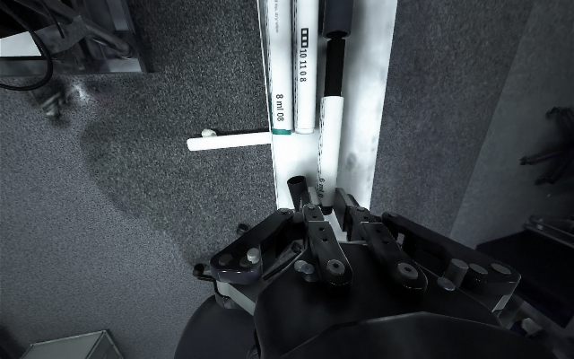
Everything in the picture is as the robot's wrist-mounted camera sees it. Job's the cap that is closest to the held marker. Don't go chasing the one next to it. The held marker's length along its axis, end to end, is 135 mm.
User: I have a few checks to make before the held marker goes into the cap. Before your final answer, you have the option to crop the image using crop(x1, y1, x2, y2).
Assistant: crop(270, 0, 370, 100)
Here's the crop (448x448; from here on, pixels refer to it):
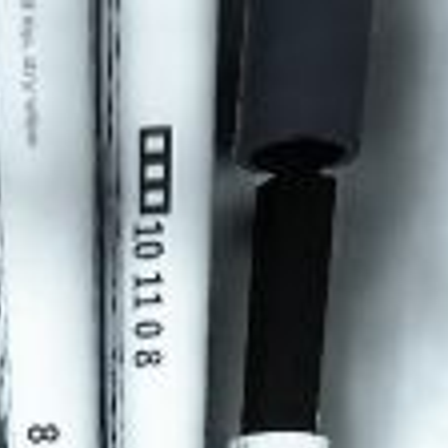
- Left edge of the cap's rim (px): (248, 156)
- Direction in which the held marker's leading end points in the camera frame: [0.02, -0.97, -0.24]
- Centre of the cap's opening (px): (296, 153)
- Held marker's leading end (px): (296, 190)
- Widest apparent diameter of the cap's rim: 98 px
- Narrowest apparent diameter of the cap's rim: 34 px
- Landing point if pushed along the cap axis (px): (299, 159)
